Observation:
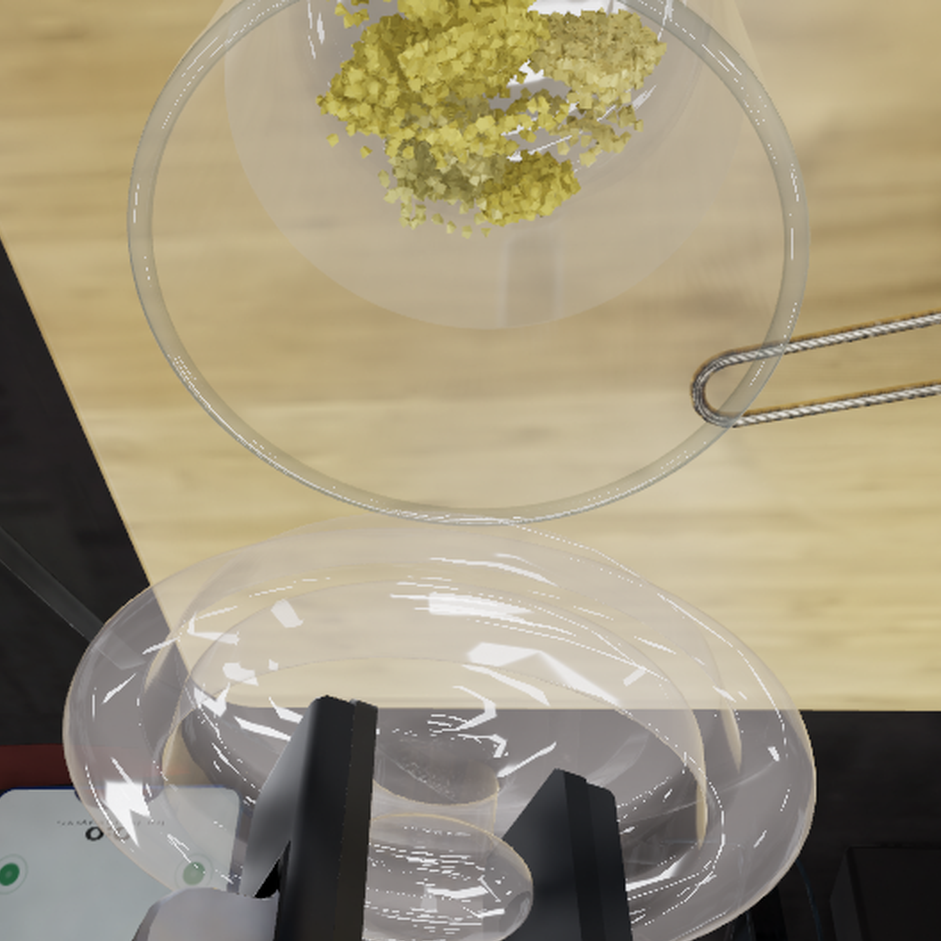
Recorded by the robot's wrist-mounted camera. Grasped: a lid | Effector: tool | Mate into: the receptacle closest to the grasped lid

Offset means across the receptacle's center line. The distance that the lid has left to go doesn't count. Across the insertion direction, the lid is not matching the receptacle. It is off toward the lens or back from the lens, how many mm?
Back from the lens, 37.9 mm.

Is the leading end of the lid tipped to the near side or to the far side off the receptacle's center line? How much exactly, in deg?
0°

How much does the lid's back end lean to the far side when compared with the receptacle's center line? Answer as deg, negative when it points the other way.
0

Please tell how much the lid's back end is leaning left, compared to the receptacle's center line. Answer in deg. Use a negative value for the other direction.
1

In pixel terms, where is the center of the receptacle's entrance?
(462, 296)

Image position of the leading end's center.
(444, 698)

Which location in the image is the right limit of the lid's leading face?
(715, 729)

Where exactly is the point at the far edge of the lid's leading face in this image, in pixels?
(429, 832)

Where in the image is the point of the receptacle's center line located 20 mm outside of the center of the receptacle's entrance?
(451, 395)

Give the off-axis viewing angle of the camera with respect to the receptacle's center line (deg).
35

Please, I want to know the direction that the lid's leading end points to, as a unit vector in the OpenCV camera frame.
[0.09, -0.71, 0.70]

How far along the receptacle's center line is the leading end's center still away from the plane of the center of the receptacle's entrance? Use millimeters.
35.7 mm

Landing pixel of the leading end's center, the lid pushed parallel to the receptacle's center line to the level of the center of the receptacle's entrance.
(461, 505)

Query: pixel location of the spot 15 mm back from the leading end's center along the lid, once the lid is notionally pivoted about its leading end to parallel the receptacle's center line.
(435, 801)
